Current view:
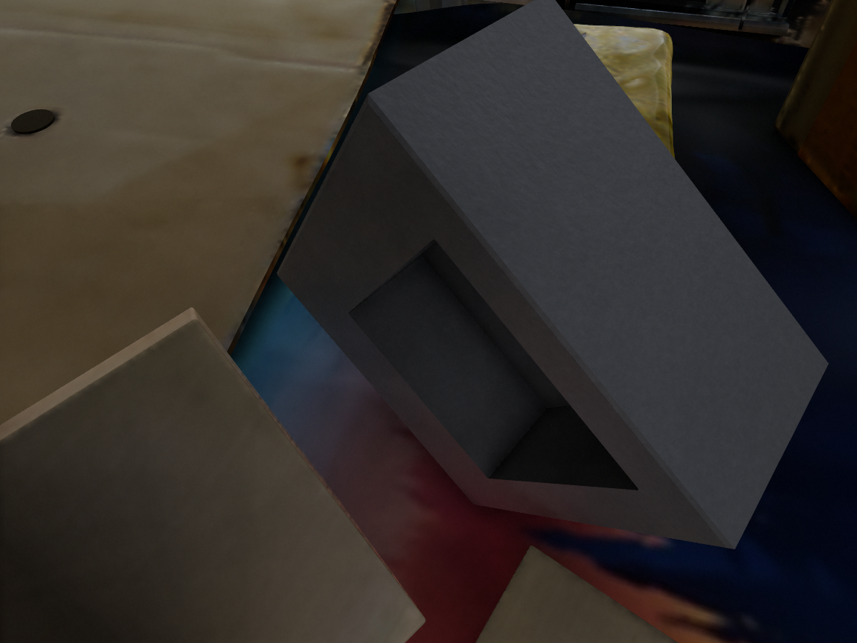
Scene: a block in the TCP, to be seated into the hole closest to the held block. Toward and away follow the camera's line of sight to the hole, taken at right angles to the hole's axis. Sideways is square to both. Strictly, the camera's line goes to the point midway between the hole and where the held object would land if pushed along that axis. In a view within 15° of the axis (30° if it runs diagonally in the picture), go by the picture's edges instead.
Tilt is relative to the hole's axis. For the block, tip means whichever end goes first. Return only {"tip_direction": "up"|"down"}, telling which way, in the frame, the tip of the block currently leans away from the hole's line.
{"tip_direction": "down"}

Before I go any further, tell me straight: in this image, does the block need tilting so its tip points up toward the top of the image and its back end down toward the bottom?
Yes

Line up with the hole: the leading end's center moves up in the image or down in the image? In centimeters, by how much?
down, 1.80 cm

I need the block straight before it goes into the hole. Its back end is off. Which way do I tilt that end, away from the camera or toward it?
Toward the camera.

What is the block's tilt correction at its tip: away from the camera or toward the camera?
The tip needs 7° away from the camera.

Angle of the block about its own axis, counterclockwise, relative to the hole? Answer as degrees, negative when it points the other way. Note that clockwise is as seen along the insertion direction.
-12

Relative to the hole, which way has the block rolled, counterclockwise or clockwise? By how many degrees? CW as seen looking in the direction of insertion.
clockwise, 12°

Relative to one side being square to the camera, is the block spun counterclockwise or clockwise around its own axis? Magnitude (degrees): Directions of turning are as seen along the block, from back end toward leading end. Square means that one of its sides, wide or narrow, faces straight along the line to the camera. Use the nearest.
clockwise, 16°

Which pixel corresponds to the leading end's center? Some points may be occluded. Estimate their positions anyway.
[289, 435]

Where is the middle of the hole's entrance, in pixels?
[467, 385]

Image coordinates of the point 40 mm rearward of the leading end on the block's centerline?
[78, 596]

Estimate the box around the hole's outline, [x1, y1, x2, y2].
[347, 238, 639, 490]

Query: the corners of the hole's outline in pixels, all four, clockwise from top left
[347, 313], [434, 238], [639, 490], [487, 478]

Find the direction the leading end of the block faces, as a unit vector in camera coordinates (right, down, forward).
[0.74, -0.56, 0.38]

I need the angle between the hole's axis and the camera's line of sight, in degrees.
67°

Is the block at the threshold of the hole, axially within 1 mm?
no

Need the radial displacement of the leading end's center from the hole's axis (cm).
1.84 cm
